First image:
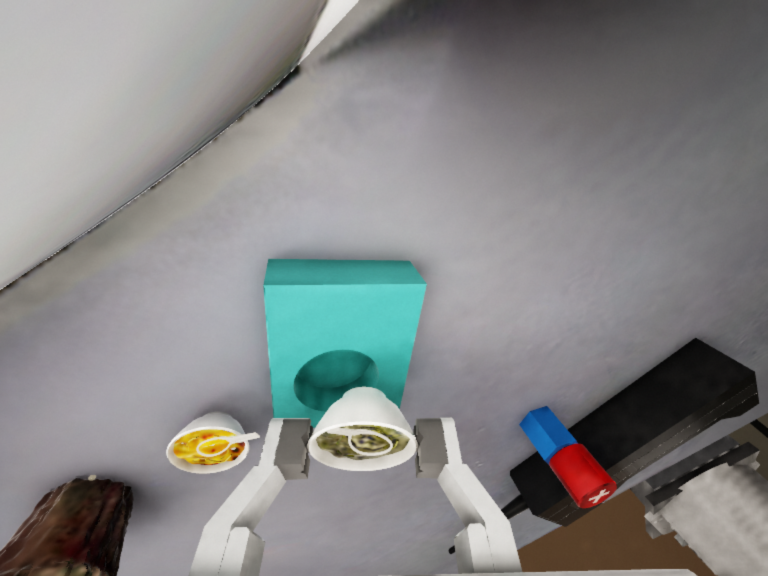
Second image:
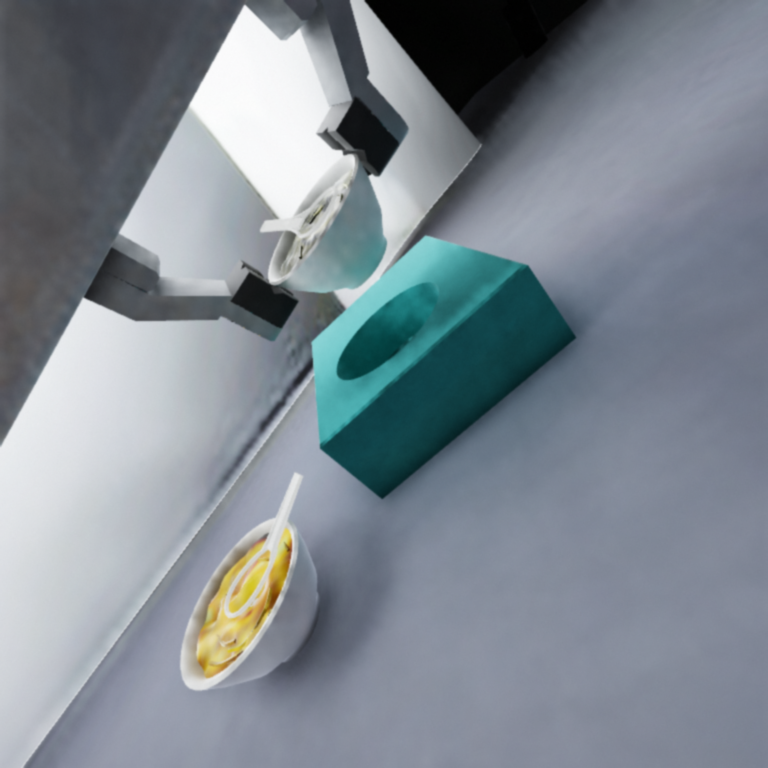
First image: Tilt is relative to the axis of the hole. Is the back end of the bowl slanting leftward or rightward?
It slants leftward.
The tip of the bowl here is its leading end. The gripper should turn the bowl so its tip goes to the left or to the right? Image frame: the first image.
So the tip goes to the left.
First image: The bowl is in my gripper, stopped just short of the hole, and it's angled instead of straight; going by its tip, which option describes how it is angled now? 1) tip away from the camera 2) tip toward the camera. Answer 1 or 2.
2
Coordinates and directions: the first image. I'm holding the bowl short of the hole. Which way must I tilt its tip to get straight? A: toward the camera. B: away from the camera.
B
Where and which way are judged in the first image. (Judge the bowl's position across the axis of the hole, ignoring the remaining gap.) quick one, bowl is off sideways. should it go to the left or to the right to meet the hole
to the left
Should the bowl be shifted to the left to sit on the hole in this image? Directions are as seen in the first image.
Yes
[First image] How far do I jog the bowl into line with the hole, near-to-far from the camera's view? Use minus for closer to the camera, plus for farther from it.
+5.3 mm
